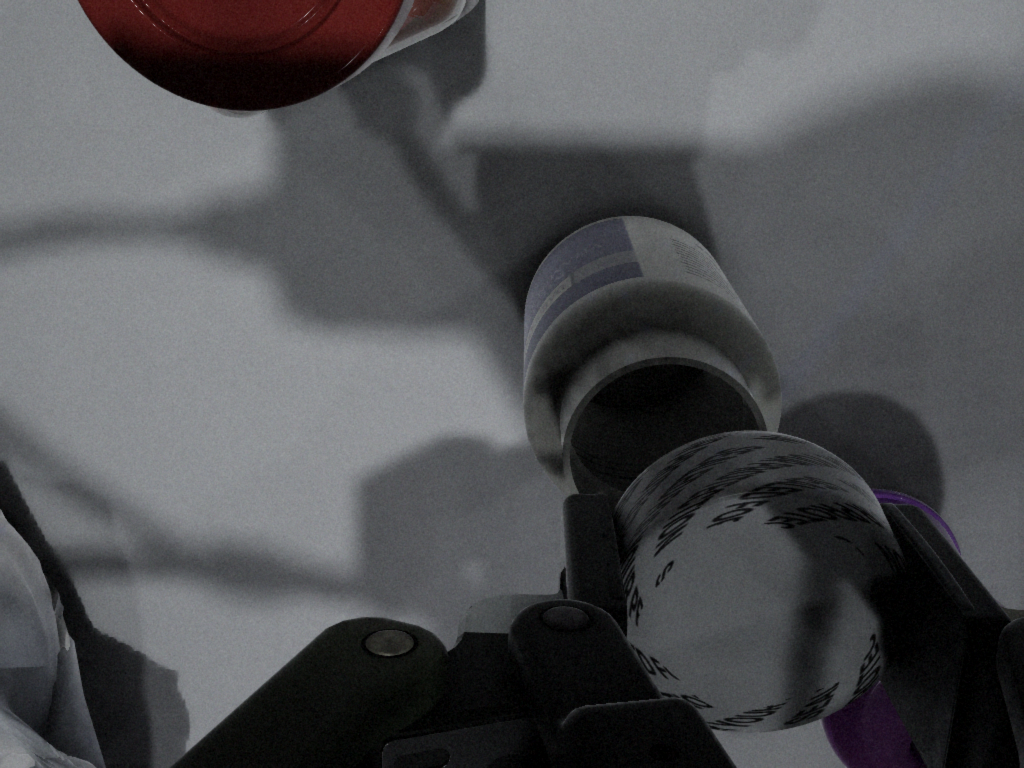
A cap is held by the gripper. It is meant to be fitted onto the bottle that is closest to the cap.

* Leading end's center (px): (740, 548)
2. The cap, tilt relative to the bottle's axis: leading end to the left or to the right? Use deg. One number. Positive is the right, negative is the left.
3
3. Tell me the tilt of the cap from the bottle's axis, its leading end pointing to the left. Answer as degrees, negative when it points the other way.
-3
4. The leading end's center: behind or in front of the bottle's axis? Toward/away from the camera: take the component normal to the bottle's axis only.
Behind
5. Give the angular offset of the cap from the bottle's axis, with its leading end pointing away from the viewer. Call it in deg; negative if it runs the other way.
-6
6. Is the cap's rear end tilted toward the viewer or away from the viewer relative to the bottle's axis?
Away
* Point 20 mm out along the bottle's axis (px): (680, 508)
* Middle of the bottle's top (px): (665, 454)
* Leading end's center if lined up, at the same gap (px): (685, 528)
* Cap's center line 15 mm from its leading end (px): (757, 613)
